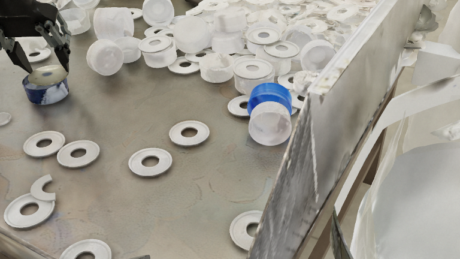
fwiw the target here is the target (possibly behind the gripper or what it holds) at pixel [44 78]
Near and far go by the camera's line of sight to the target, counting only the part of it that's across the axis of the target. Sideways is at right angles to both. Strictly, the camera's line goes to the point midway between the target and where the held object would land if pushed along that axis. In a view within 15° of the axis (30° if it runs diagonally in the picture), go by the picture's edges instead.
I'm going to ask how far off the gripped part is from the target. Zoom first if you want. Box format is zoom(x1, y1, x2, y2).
zoom(0, 40, 100, 140)
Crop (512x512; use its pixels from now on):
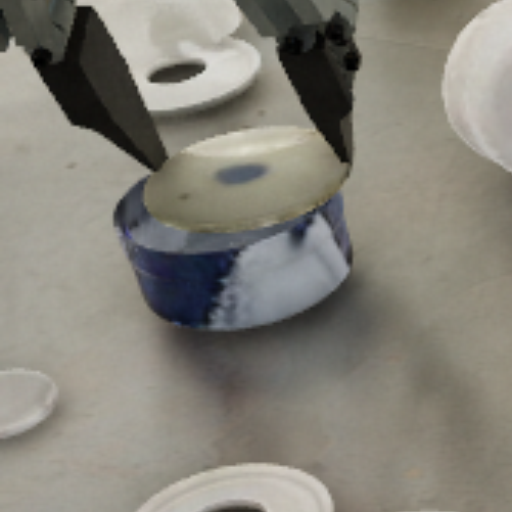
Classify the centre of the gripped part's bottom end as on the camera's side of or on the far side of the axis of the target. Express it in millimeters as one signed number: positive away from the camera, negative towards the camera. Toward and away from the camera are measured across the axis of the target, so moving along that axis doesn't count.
3.3
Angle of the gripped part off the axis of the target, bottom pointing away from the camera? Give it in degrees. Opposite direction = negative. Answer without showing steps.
0
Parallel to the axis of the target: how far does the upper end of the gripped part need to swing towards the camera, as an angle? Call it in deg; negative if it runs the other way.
0
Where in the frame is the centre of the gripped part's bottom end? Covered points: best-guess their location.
[249, 182]
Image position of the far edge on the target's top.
[212, 150]
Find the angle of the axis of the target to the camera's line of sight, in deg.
62
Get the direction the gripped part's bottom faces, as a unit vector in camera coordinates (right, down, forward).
[0.03, 0.80, 0.59]
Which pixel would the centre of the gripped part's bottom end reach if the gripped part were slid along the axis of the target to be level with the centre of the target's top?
[251, 187]
